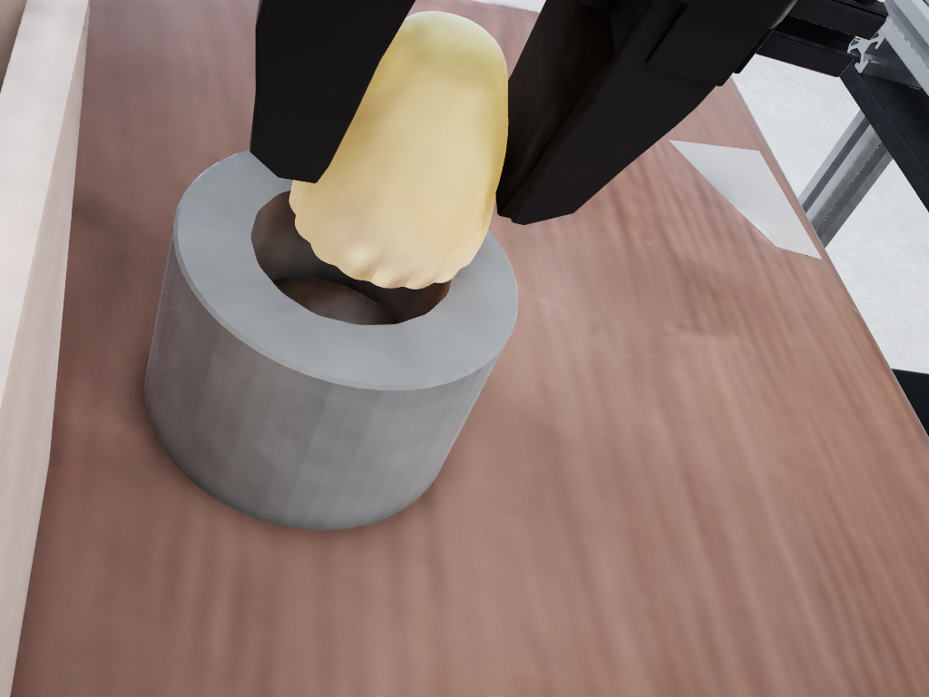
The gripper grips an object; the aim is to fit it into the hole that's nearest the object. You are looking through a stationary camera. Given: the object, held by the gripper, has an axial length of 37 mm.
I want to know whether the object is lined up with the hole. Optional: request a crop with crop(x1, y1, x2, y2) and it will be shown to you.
crop(130, 0, 690, 560)
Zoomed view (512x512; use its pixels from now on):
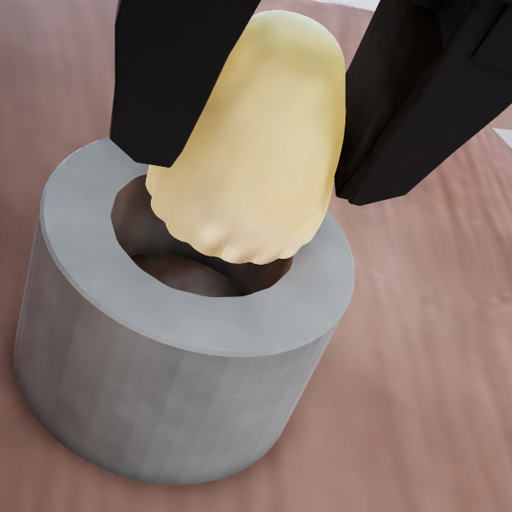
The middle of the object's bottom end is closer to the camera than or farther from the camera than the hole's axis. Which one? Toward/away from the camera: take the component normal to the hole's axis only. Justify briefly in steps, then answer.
Leading end at (231, 203), hole at (205, 231)
Gap along the axis ≈ 4.1 mm
Pushed straight in, it lands at (225, 220)
Its miss has a component of 16.9 px farther from the camera
Scale that way ≈ 3.57 px/mm
Offset = 16.9 / 3.57 = 4.7 mm
=> Farther
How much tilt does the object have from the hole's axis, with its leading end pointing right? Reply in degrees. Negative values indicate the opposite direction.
-2
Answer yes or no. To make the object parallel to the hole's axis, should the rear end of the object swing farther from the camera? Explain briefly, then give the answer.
If it were straight, the object would be seen about 52° from end-on
It's seen about 48° from end-on
Its rear end leans 52 - 48 = 4° closer to the camera, so its leading end points farther from the camera
=> Yes
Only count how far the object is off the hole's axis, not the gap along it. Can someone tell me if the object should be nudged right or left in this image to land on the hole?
It should be nudged left.
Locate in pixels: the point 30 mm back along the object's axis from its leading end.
(288, 68)
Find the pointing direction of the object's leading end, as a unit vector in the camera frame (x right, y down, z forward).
[-0.35, 0.61, 0.72]
